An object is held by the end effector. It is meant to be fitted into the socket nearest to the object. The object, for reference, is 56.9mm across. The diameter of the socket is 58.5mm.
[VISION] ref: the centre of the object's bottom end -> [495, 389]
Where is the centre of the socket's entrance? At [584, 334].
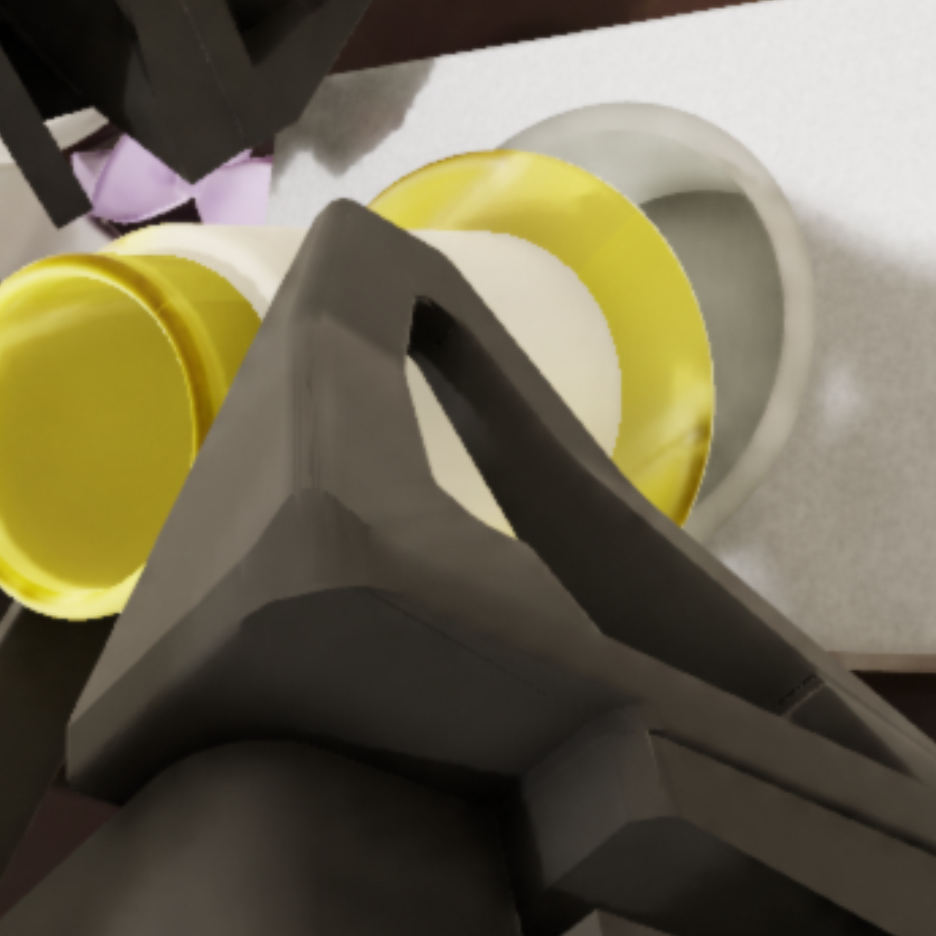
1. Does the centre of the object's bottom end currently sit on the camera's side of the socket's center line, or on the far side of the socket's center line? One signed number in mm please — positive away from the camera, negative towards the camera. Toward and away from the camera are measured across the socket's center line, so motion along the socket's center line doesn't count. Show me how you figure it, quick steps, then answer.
Leading end at [495, 389], socket at [584, 334]
Gap along the axis ≈ 27.0 mm
Pushed straight in, it lands at [605, 429]
Its miss has a component of 55.0 px towards the camera
Scale that way ≈ 6.37 px/mm
Offset = 55.0 / 6.37 = 8.6 mm
Answer: -8.6
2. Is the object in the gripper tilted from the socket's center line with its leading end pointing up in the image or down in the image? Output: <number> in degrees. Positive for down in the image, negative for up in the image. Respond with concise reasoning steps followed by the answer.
Leading end at [495, 389]
50 mm back along its center line: [214, 418]
If it were straight, that would be at [210, 285]
The difference has a component of 120.3 px down in the image
At about 10.9 px/mm, that's 120.3 / 10.9 = 11.0 mm
Its tail end leans asin(11.0 / 50) = 13° that way, so its leading end points up in the image
Answer: -13
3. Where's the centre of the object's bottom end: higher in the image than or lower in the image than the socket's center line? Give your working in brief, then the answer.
Leading end at [495, 389], socket at [584, 334]
Gap along the axis ≈ 27.0 mm
Pushed straight in, it lands at [605, 429]
Its miss has a component of 80.2 px down in the image
Scale that way ≈ 7.56 px/mm
Offset = 80.2 / 7.56 = 10.6 mm
Answer: Lower
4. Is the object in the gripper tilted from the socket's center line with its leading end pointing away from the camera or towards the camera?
Away
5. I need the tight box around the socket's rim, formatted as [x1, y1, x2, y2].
[407, 130, 784, 555]
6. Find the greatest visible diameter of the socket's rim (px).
435 px
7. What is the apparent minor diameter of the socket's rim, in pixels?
364 px
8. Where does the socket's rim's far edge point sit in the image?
[426, 272]
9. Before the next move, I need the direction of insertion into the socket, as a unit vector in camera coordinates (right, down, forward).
[0.49, 0.32, 0.81]
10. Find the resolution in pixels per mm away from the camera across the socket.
6.2
